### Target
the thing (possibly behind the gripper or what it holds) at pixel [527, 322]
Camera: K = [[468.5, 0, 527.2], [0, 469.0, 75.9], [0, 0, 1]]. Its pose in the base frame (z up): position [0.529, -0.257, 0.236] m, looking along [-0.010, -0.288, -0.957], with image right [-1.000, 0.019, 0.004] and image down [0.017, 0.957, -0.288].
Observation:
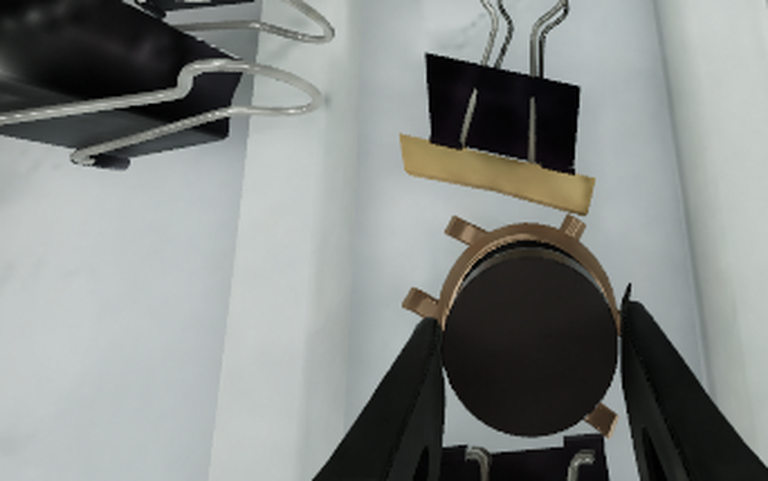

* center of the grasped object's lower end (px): [530, 329]
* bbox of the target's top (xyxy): [439, 228, 615, 424]
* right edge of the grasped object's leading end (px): [611, 329]
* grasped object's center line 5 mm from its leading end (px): [530, 342]
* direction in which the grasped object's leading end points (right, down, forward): [0.01, 0.04, 1.00]
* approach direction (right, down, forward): [0.00, 0.29, 0.96]
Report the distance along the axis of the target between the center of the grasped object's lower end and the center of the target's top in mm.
Hard to tell from nearly end-on: roughly 2 to 15 mm. A look from the side would settle it.
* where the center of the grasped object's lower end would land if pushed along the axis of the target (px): [530, 322]
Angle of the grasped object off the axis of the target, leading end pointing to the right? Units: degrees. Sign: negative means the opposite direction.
1
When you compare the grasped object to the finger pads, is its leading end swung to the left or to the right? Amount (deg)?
0°
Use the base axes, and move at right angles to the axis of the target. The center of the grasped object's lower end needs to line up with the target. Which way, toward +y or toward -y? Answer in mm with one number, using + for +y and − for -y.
-0.1
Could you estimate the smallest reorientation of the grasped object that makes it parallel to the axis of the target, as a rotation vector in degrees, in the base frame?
[14, -1, 0]
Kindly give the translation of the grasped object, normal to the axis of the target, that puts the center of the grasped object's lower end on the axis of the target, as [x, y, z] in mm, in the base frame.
[0.6, -0.1, 0.0]
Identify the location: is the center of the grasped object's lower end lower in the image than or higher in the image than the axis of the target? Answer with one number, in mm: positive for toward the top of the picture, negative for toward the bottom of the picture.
-0.1
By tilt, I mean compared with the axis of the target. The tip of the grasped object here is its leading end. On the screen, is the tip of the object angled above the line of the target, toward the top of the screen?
Yes
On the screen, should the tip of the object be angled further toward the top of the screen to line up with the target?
No
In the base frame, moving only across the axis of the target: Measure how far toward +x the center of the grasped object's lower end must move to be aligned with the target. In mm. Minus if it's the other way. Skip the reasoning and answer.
0.6
